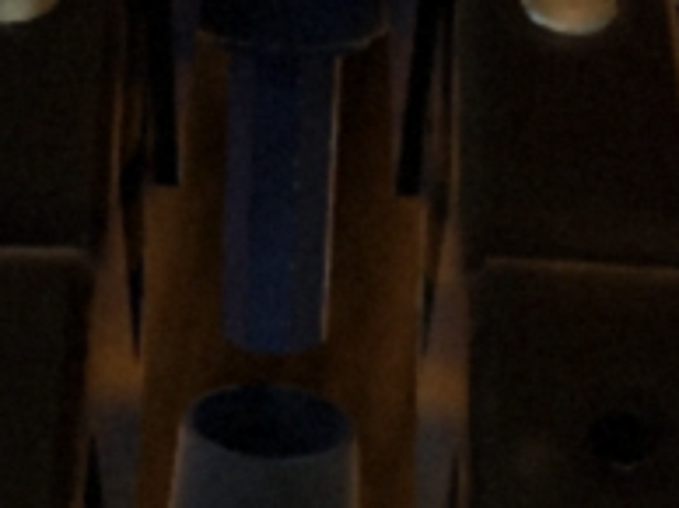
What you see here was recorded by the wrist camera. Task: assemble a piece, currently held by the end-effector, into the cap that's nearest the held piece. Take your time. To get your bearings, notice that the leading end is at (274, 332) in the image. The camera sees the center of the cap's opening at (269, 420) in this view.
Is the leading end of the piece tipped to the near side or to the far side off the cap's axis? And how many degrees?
0°
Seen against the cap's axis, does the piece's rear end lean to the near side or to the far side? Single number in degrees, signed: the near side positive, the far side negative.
0
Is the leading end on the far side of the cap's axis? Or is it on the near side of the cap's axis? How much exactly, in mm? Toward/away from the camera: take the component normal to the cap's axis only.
Far side, 1.8 mm
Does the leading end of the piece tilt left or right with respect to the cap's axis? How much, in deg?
Right, 2°
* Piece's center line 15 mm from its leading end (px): (281, 162)
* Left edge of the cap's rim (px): (190, 414)
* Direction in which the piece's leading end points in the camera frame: [-0.02, 0.94, 0.33]
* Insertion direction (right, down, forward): [-0.05, 0.94, 0.33]
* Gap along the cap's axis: 7.3 mm
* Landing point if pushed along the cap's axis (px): (268, 411)
